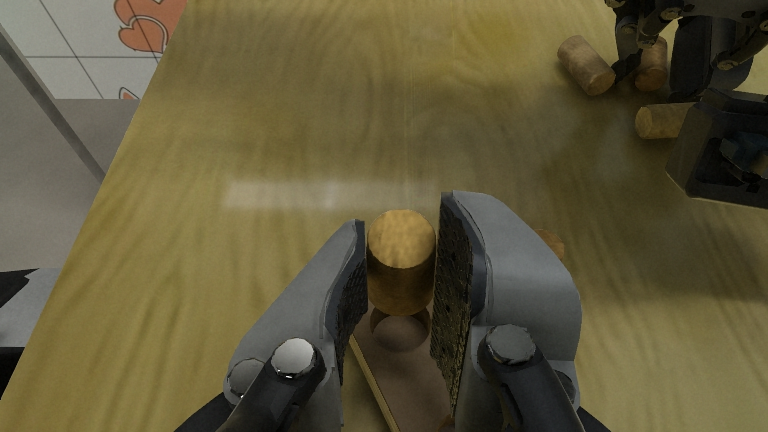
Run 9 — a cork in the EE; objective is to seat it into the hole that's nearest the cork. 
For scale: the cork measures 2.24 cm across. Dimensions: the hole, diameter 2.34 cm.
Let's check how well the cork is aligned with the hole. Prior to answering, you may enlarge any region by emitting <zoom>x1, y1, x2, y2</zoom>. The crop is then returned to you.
<zoom>270, 150, 550, 430</zoom>
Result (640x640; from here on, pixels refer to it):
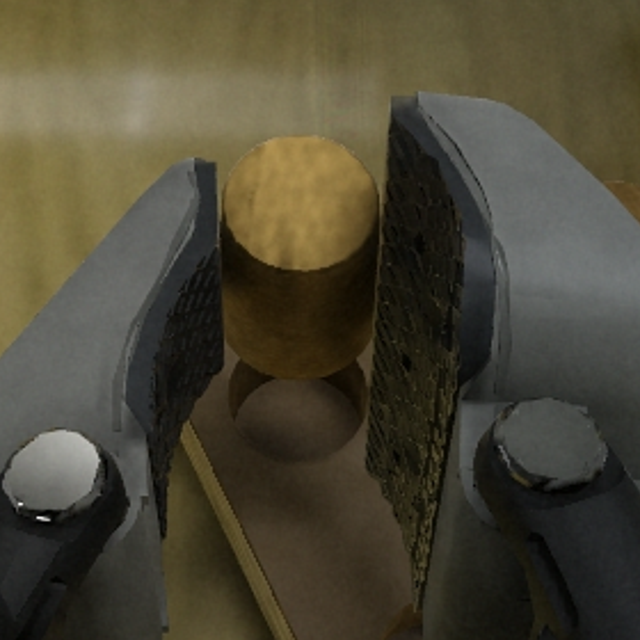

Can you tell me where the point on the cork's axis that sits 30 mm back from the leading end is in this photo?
[300, 200]

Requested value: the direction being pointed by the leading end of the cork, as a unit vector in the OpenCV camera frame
[0.02, 0.50, 0.86]

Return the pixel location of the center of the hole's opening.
[297, 393]

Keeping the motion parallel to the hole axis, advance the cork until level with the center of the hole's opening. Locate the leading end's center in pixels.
[296, 414]

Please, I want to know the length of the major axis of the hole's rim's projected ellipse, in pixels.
141 px

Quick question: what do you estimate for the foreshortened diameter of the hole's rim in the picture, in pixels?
131 px

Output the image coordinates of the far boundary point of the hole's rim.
[298, 329]

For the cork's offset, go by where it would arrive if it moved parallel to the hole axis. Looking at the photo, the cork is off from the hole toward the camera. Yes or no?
Yes

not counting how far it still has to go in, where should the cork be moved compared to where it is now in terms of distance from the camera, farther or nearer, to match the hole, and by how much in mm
farther, 4 mm

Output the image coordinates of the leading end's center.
[297, 302]

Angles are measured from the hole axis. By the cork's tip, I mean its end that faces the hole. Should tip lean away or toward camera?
toward

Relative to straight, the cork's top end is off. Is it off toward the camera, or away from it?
toward
